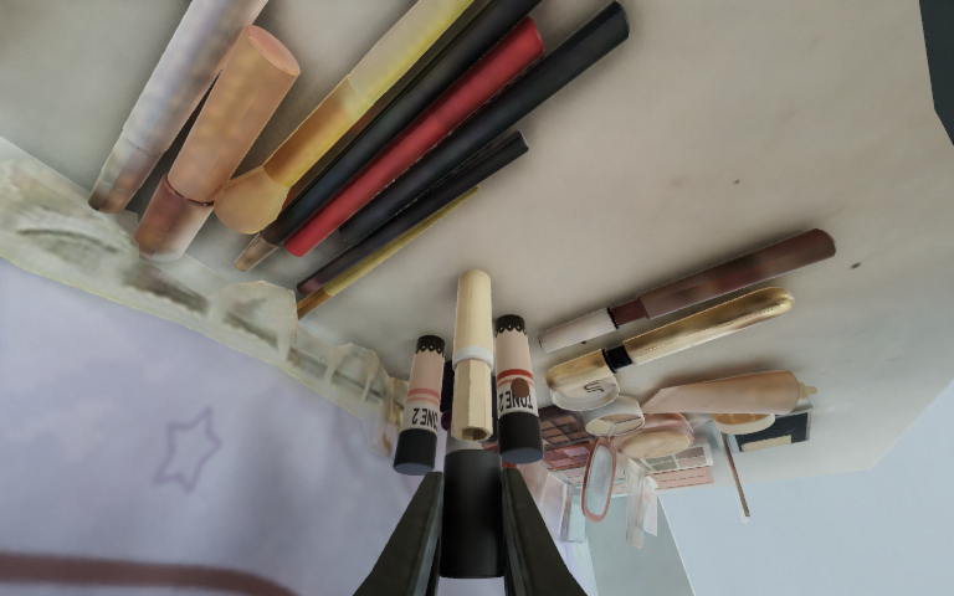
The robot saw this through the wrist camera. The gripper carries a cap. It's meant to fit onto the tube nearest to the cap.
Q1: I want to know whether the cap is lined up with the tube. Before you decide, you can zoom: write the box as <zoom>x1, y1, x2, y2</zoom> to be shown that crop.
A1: <zoom>360, 356, 600, 596</zoom>
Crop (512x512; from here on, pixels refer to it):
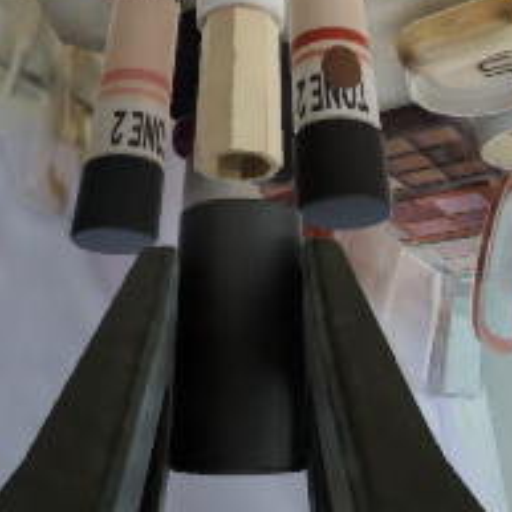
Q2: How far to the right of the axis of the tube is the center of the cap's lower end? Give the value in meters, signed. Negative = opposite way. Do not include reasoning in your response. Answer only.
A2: 0.000
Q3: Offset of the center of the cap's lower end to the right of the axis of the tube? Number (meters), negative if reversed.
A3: 0.000
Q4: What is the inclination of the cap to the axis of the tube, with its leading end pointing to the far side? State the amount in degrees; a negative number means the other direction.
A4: -7
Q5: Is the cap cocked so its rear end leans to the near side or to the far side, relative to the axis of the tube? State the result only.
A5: far side
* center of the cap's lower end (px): [240, 210]
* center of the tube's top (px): [238, 167]
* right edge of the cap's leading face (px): [301, 210]
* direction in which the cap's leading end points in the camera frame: [0.00, -0.78, 0.62]
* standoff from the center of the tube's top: 0.006 m
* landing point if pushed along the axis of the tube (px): [241, 167]
